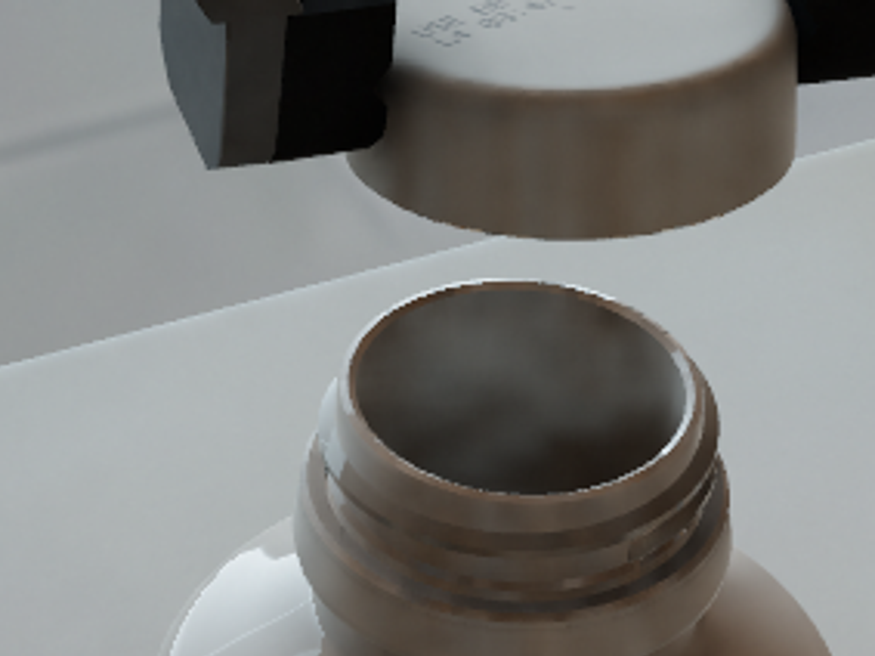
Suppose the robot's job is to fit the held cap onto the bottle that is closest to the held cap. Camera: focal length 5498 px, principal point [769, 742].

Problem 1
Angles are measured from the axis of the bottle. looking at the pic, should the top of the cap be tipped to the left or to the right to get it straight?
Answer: right
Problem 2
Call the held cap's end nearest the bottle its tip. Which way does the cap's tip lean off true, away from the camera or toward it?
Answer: Toward
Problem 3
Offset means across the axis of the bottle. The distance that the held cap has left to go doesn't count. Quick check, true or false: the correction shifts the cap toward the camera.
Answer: False
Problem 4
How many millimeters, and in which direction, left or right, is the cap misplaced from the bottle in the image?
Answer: 2.9 mm, right
